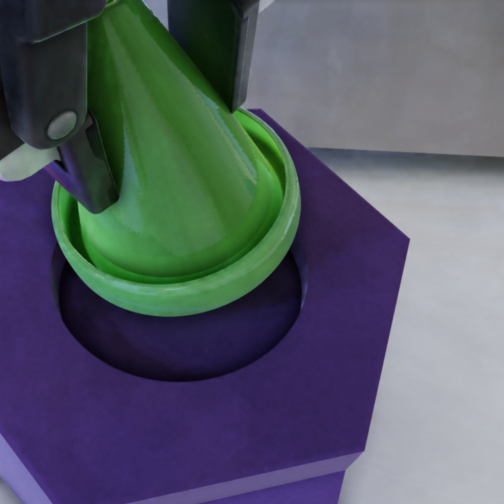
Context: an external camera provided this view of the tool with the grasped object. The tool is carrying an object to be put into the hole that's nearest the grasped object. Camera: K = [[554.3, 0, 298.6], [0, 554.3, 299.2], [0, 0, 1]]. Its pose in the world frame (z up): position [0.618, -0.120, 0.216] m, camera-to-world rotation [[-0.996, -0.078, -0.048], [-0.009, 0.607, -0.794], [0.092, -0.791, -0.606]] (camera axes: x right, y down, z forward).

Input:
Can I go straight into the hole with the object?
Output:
No. Tilt the object's rear end 11 degrees right and 4 degrees farther from the camera, pivoting on its leading end. Move the object 0.0127 m closer to the camera. Then push it straight in.

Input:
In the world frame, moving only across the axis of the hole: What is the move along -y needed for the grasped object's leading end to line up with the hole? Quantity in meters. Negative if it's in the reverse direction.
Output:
-0.0115

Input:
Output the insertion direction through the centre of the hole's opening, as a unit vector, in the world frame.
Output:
[0.08, -0.37, -0.92]

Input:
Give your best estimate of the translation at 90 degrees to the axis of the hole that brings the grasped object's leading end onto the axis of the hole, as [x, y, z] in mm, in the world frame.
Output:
[-2.1, 11.5, -4.8]

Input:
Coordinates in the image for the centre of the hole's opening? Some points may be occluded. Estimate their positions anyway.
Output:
[185, 263]

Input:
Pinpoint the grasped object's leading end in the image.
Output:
[183, 210]

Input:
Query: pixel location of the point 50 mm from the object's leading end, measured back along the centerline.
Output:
[134, 77]

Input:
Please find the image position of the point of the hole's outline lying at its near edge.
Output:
[187, 382]

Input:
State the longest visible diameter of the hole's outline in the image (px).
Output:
258 px

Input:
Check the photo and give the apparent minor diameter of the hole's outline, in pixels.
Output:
212 px

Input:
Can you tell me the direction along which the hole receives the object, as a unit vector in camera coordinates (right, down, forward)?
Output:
[-0.16, 0.50, 0.85]

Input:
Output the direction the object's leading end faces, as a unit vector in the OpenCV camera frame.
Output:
[0.02, 0.43, 0.90]

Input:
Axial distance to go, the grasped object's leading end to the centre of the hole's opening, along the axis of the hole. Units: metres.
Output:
0.0095 m

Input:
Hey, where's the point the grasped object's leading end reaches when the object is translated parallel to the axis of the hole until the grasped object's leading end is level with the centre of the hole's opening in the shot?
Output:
[184, 229]
